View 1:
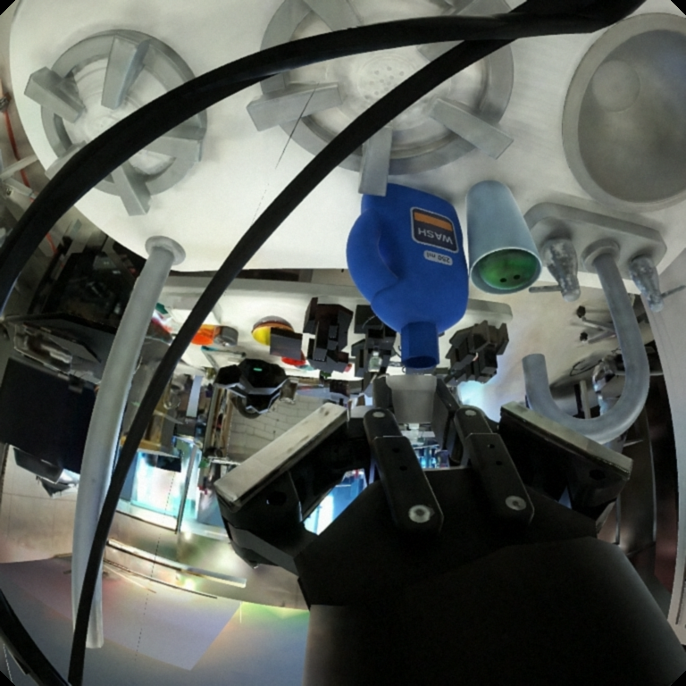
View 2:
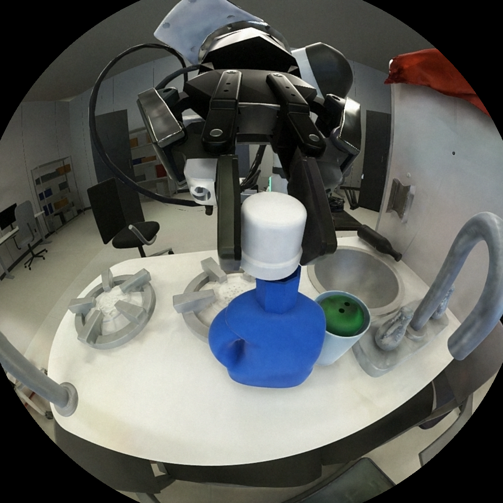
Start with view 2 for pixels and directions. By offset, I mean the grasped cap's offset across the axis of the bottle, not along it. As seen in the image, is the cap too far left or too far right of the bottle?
Too far left
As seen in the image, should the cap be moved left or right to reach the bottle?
Right
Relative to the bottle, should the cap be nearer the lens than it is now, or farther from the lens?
Farther
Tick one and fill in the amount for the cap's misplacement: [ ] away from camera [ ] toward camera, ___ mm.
Toward camera, 1.5 mm
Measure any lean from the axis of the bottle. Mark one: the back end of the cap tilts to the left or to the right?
right
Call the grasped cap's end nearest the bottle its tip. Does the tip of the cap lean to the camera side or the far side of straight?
It leans to the far side, by 13°.
